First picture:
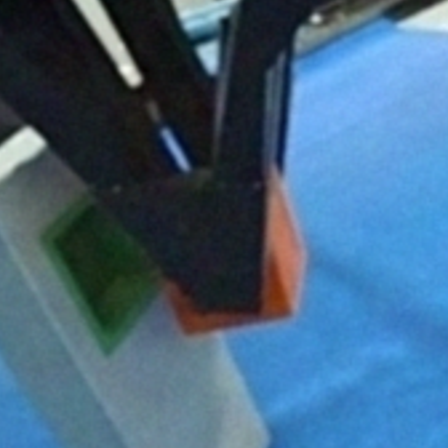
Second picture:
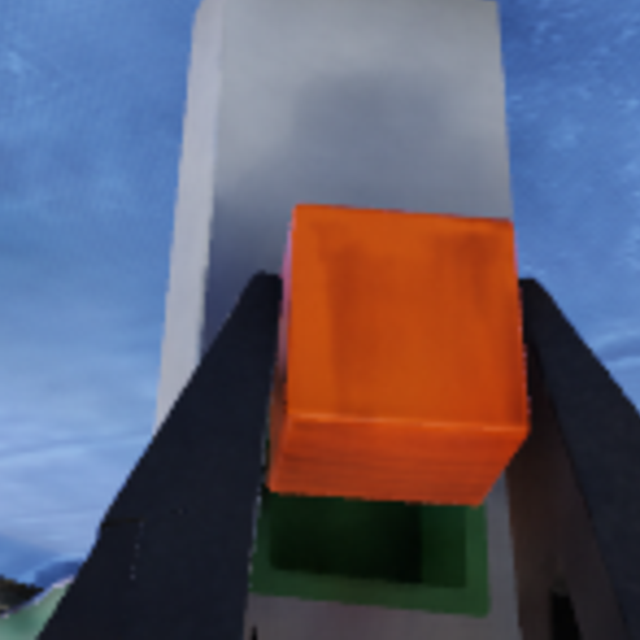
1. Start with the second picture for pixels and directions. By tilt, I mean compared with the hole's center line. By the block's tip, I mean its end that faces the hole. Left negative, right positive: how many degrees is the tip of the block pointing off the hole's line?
13°
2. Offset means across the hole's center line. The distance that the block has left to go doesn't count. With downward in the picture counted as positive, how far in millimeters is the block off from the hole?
-5.3 mm
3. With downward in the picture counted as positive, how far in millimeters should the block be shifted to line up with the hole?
+5.3 mm
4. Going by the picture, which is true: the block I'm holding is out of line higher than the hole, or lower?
higher
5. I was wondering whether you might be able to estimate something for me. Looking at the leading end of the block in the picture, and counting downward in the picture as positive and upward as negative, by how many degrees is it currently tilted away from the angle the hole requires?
+4°
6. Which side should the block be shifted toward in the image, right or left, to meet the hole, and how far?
Right, 4.3 mm
